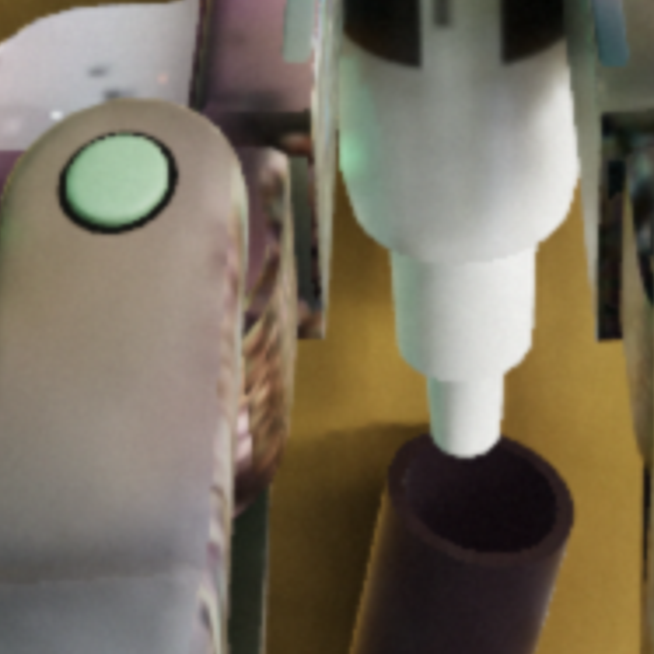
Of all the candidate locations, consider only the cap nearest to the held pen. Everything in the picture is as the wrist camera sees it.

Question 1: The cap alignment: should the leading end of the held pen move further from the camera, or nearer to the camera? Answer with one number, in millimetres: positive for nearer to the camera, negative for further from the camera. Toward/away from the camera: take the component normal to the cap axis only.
-1
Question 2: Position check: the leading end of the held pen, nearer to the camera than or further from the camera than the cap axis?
Nearer
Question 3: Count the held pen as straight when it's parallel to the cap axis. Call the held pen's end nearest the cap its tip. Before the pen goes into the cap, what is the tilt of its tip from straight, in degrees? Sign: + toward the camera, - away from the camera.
-6°
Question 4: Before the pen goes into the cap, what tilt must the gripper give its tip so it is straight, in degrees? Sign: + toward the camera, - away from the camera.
+6°
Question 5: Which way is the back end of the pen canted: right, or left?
It's canted left.
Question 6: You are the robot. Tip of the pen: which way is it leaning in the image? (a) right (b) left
a
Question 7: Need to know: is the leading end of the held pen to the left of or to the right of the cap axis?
Left
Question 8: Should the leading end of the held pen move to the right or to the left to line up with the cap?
Right
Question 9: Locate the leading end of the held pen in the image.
[465, 431]
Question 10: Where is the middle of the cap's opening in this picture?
[481, 494]
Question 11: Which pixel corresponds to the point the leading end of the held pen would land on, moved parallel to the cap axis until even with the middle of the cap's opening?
[449, 499]
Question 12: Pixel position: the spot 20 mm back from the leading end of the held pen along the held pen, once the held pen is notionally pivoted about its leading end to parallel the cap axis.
[525, 190]
